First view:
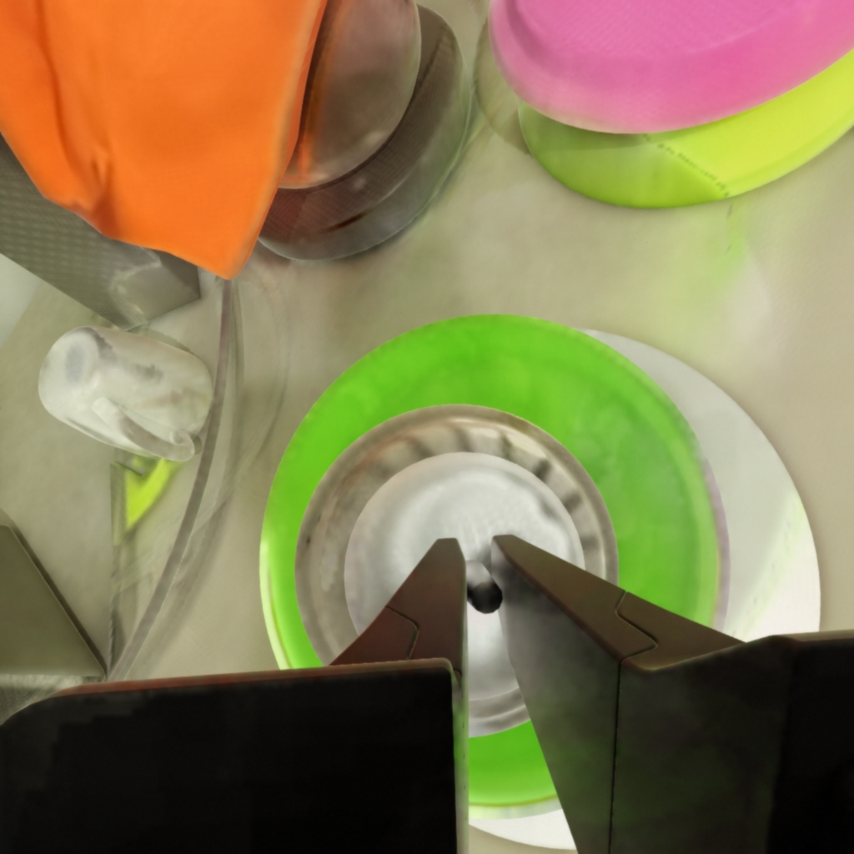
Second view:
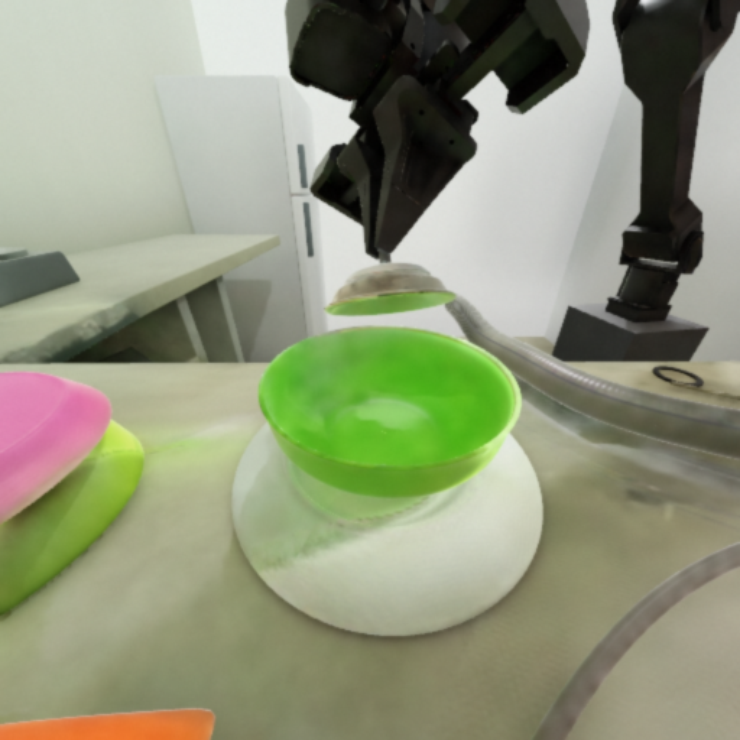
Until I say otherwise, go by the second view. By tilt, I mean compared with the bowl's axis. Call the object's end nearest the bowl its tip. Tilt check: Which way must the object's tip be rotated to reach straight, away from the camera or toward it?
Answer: The tip must be rotated 26° away from the camera.
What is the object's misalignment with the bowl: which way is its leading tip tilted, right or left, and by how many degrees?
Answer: Right, 7 degrees
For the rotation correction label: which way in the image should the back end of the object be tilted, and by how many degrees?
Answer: Right, 7°
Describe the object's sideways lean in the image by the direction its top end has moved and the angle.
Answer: Left, 7°
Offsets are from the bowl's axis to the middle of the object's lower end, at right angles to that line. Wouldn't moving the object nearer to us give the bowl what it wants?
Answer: Yes
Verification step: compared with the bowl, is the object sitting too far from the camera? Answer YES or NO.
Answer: YES
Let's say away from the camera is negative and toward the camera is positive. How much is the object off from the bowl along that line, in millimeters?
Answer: -17.7 mm
